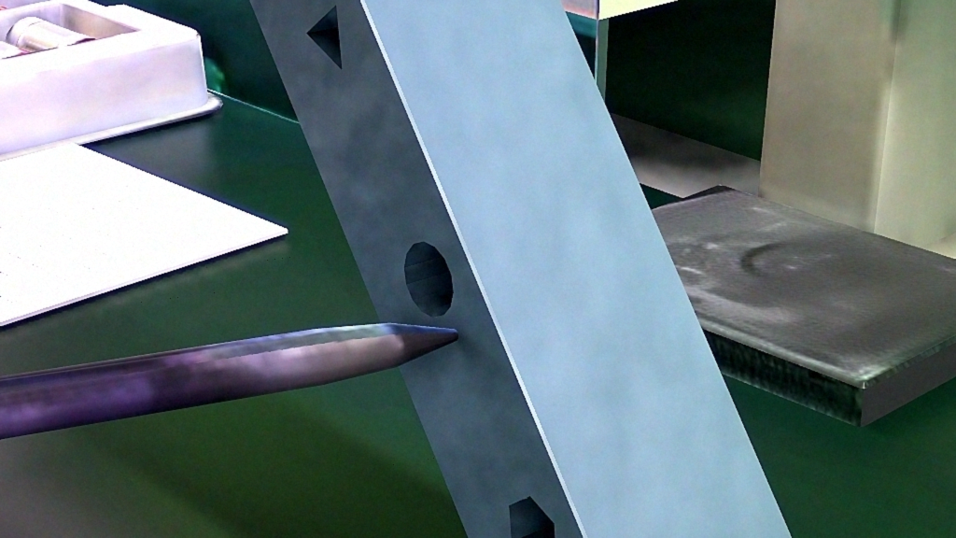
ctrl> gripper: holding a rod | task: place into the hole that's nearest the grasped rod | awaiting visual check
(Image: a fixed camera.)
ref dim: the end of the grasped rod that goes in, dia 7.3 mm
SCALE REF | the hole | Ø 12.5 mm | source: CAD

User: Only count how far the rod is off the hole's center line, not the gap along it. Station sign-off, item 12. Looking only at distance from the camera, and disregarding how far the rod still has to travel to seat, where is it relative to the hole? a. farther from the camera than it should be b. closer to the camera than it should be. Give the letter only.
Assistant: b
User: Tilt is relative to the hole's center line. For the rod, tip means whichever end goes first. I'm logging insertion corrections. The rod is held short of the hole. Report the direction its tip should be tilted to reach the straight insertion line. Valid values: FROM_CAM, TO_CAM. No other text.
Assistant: FROM_CAM
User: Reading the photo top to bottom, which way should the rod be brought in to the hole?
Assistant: Toward the top
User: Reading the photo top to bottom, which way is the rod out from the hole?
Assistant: Toward the bottom
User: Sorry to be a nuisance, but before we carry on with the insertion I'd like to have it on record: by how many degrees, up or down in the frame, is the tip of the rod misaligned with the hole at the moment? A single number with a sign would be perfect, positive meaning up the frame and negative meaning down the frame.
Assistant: -7°
